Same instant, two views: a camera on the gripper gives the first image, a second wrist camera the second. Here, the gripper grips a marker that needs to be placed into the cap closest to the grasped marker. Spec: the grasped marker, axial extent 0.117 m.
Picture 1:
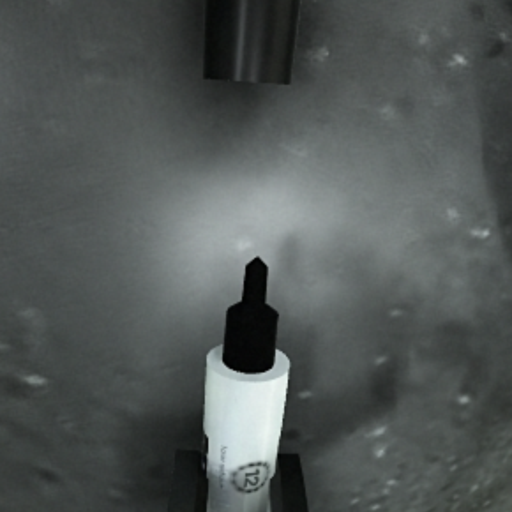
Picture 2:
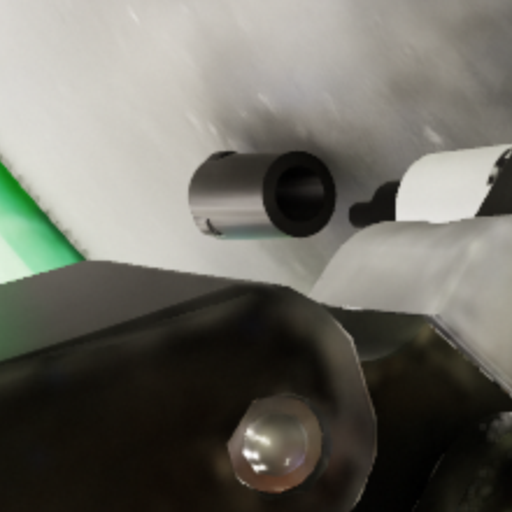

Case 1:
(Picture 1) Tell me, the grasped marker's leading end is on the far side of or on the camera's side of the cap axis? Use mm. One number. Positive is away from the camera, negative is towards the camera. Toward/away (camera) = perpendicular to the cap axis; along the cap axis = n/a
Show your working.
Picture 1: leading end at (257, 255), cap at (246, 81)
Picture 2: leading end at (351, 215), cap at (299, 194)
Let g be the gap along the axis, d the offset away from picture 1's camera, and s the offset to the right in picture 1
s ≈ 4.3 mm
In picture 1 it looks 29.9 mm out along the axis: 1.0 g = 29.9
In picture 2 it looks 3.6 mm across the axis (down is positive): -0.74 d - 0.67 s = 3.6
Solving: g = 29.9 mm, d = -8.8 mm
Final answer: -8.8
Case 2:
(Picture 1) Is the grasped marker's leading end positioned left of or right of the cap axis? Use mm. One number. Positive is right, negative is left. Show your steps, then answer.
Leading end at (257, 255), cap at (246, 81)
Gap along the axis ≈ 29.9 mm
Pushed straight in, it lands at (271, 83)
Its miss has a component of 24.6 px right
Scale that way ≈ 5.77 px/mm
Offset = 24.6 / 5.77 = 4.3 mm
Final answer: 4.3
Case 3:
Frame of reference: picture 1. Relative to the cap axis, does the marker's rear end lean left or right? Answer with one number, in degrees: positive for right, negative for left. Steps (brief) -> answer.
Leading end at (257, 255)
50 mm back along its center line: (237, 476)
If it were straight, that would be at (239, 477)
The difference has a component of 1.4 px left
At about 4.69 px/mm, that's 1.4 / 4.69 = 0.3 mm
Its rear end leans asin(0.3 / 50) = 0° that way
Final answer: 0
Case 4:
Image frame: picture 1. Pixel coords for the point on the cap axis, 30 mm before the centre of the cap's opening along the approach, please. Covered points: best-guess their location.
(235, 240)
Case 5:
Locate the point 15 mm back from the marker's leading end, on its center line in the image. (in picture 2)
(414, 213)
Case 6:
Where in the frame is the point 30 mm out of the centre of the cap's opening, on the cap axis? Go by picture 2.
(398, 188)
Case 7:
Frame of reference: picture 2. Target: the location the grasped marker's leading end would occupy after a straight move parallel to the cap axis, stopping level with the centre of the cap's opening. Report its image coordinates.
(258, 216)
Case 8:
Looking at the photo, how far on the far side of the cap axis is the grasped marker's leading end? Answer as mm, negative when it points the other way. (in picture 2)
-9.0
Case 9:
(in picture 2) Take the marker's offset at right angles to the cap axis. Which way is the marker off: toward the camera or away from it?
Toward the camera, 9.0 mm.
